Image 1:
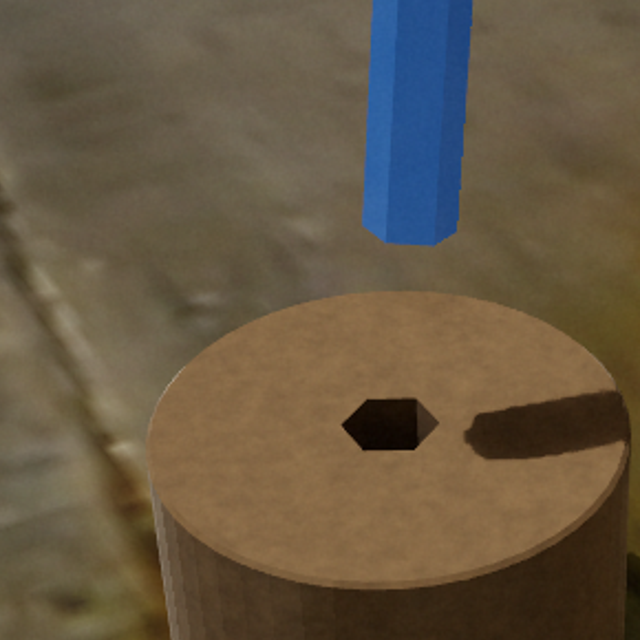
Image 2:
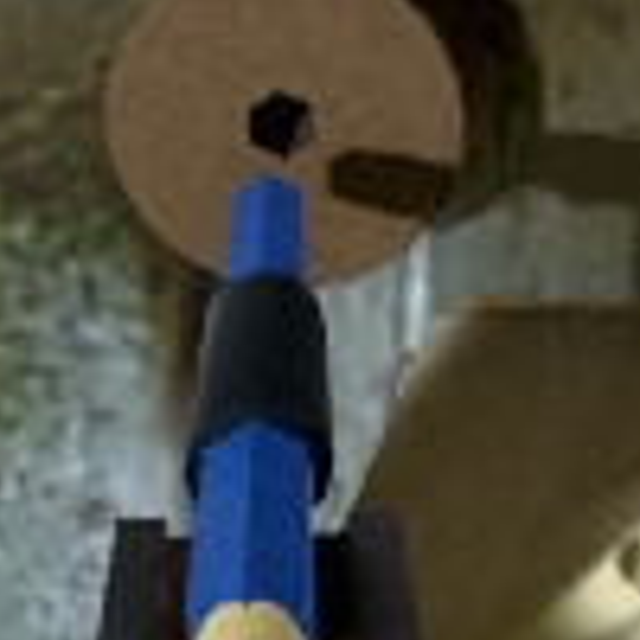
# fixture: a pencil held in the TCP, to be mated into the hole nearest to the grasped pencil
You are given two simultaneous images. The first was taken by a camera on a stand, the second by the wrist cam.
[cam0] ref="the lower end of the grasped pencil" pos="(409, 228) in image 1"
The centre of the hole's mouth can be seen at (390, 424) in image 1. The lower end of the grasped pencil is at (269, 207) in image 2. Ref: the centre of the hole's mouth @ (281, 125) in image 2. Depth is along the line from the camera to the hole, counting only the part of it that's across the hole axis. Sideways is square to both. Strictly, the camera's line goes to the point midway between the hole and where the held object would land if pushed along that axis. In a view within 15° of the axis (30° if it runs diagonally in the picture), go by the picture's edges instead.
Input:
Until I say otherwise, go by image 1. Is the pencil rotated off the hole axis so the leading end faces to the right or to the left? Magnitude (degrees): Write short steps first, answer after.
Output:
Leading end at (409, 228)
20 mm back along its center line: (421, 34)
If it were straight, that would be at (402, 47)
The difference has a component of 19.6 px to the right
At about 10.64 px/mm, that's 19.6 / 10.64 = 1.8 mm
Its tail end leans asin(1.8 / 20) = 5° that way, so its leading end points to the left
Final answer: left, 5°
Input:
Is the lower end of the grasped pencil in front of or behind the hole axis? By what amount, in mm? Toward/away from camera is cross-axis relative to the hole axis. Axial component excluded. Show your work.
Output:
Image 1: leading end at (409, 228), hole at (390, 424)
Image 2: leading end at (269, 207), hole at (281, 125)
Let g be the gap along the axis, d the offset away from image 1's camera, and s the offset to the right in image 1
s ≈ 2.9 mm
In image 1 it looks 19.3 mm out along the axis: 0.79 g + 0.61 d = 19.3
In image 2 it looks 10.1 mm out along the axis: 0.36 g - 0.93 d - 0.01 s = 10.1
Solving: g = 25.3 mm, d = -1.1 mm
Final answer: in front, 1.1 mm
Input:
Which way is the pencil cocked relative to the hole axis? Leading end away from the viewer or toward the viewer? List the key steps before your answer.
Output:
Leading end at (409, 228)
20 mm back along its center line: (421, 34)
If it were straight, that would be at (402, 47)
The difference has a component of 16.7 px away from the viewer
At about 5.04 px/mm, that's 16.7 / 5.04 = 3.3 mm
Its tail end leans asin(3.3 / 20) = 9° that way, so its leading end points toward the viewer
Final answer: toward
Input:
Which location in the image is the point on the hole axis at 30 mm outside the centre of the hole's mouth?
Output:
(377, 182)
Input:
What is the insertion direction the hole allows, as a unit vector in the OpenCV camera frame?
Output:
[-0.03, 0.78, 0.62]
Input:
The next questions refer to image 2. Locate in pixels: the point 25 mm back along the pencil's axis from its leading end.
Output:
(267, 266)
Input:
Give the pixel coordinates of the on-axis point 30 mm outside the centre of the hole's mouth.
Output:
(244, 204)
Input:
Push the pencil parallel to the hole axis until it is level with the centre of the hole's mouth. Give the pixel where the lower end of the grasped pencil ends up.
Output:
(297, 139)
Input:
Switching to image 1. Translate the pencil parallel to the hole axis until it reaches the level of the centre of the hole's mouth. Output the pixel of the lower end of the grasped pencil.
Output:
(418, 429)
